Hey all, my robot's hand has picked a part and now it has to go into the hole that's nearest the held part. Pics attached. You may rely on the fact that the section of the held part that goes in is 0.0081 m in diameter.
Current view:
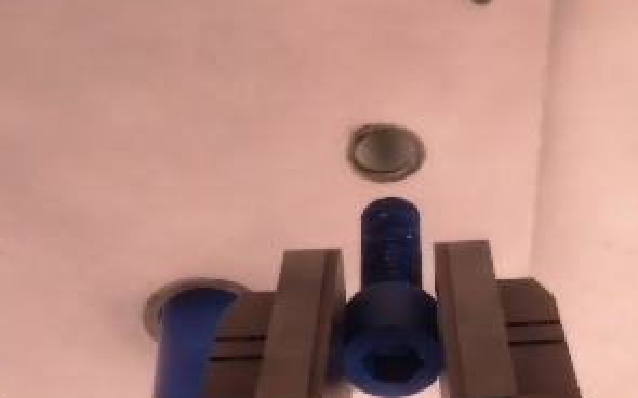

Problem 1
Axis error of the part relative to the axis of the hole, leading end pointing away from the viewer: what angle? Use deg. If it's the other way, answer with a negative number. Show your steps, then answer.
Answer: If it were straight, the part would be seen about 45° from end-on
It's seen about 39° from end-on
Its tail end leans 45 - 39 = 6° toward the viewer, so its leading end points away from the viewer
So: 6

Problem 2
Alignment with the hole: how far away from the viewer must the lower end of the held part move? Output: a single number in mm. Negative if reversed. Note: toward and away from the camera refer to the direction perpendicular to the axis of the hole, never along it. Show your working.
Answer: Leading end at [390, 217], hole at [384, 153]
Gap along the axis ≈ 23.3 mm
Pushed straight in, it lands at [384, 106]
Its miss has a component of 46.6 px toward the viewer
Scale that way ≈ 4.92 px/mm
Offset = 46.6 / 4.92 = 9.5 mm
So: 9.5

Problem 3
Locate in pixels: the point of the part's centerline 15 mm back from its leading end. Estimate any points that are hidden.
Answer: [391, 290]

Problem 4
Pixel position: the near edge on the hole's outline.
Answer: [383, 132]

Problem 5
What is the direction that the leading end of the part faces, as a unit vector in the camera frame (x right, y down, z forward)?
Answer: [-0.05, -0.63, 0.78]

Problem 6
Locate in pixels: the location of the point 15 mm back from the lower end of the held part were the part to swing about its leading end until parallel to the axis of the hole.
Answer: [394, 300]

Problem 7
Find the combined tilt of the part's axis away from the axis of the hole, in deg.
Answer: 7°
